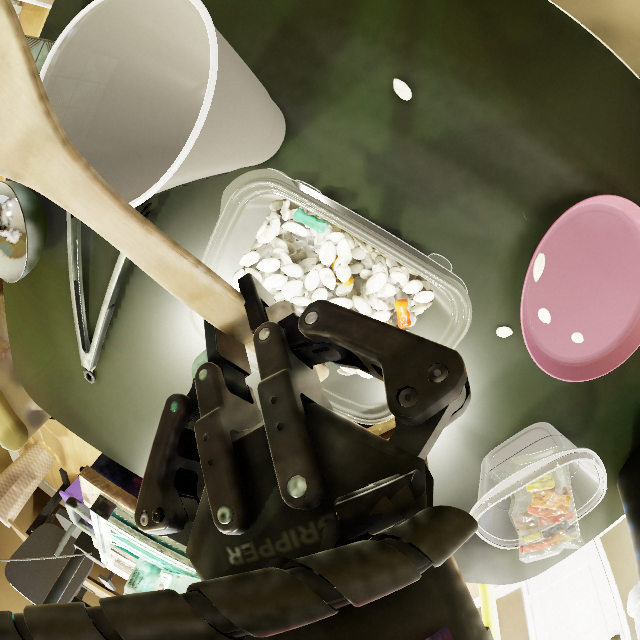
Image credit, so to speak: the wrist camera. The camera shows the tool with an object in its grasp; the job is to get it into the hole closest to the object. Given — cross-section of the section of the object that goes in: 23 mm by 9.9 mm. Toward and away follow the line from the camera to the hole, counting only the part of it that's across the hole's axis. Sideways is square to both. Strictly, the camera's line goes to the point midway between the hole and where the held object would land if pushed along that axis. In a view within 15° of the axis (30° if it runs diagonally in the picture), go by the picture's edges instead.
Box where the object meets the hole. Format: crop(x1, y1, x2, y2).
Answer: crop(280, 330, 430, 480)
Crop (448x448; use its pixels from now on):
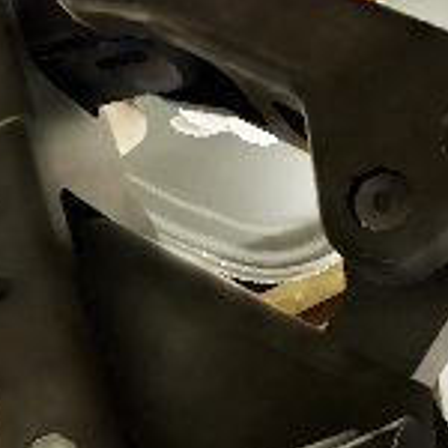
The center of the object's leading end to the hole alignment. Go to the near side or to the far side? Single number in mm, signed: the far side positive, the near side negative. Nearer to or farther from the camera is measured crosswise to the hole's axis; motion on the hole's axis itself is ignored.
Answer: -4.7
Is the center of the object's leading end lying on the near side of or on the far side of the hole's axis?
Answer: Far side
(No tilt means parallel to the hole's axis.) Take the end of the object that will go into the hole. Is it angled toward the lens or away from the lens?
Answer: Away from the lens
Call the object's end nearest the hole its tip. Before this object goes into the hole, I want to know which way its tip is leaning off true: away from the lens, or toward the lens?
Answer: Away from the lens
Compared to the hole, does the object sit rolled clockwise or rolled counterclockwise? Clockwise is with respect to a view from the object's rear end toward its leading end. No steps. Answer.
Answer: Counterclockwise
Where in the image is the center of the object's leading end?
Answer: (114, 142)
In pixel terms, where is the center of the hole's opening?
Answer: (309, 308)
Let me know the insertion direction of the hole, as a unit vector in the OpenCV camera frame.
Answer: [0.55, 0.59, 0.59]
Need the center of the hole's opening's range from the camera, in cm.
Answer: 32.1 cm
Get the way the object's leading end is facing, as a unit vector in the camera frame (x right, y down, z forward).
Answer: [0.34, 0.38, 0.86]
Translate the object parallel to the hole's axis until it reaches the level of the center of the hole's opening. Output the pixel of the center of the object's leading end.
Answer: (300, 300)
